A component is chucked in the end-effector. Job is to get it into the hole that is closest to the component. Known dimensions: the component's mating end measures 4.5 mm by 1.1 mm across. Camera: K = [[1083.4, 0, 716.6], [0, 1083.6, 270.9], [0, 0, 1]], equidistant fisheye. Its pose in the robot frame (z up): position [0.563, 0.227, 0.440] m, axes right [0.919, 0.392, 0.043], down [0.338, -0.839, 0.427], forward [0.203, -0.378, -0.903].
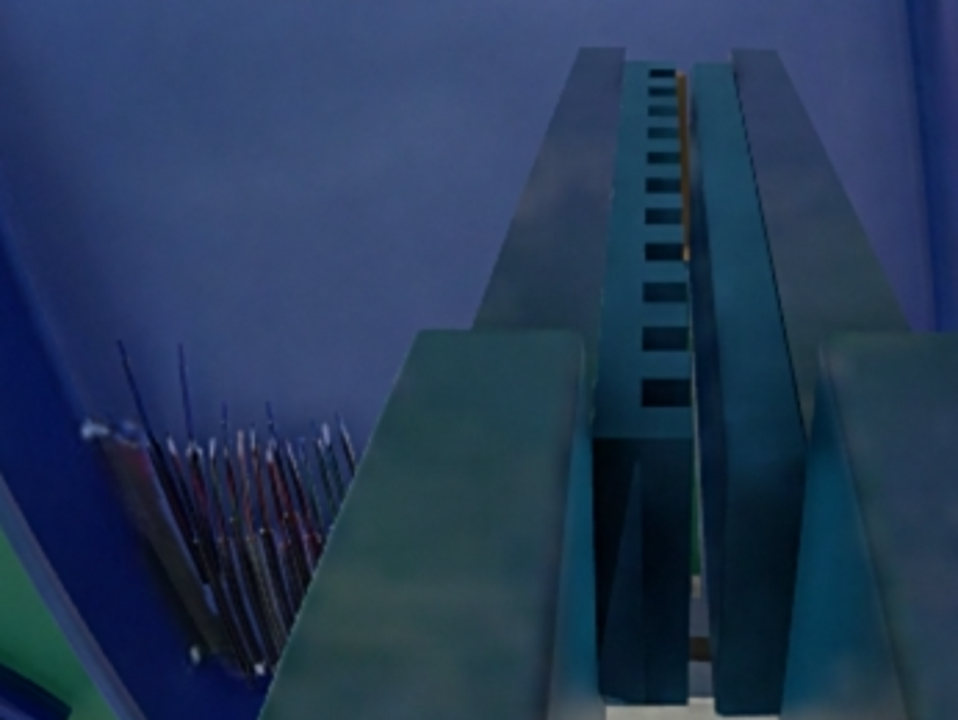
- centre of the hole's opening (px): (688, 648)
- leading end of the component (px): (678, 593)
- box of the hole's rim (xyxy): [652, 634, 725, 662]
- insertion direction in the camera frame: [-0.02, 0.90, 0.43]
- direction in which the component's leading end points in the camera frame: [-0.01, 0.89, 0.45]
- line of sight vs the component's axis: 46°
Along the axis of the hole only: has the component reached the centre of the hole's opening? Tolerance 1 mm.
yes
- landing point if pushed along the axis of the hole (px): (678, 598)
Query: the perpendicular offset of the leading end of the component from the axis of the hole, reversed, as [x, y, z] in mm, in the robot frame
[0.8, 0.3, 7.2]
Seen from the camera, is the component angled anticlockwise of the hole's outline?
No
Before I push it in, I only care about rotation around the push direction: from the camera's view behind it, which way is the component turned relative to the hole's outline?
Clockwise
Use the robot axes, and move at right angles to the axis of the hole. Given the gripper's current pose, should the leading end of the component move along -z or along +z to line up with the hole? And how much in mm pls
7.2 mm +z
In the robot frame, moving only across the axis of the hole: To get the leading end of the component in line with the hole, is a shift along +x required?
yes
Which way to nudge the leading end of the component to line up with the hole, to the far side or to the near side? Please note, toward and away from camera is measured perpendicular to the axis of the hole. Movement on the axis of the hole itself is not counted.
near side
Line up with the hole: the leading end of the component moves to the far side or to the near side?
near side
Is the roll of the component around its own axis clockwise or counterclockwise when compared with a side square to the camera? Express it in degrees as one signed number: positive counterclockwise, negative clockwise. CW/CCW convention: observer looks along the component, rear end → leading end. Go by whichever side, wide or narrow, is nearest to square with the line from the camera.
-15
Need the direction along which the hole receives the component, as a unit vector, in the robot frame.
[0.38, -0.93, 0.00]
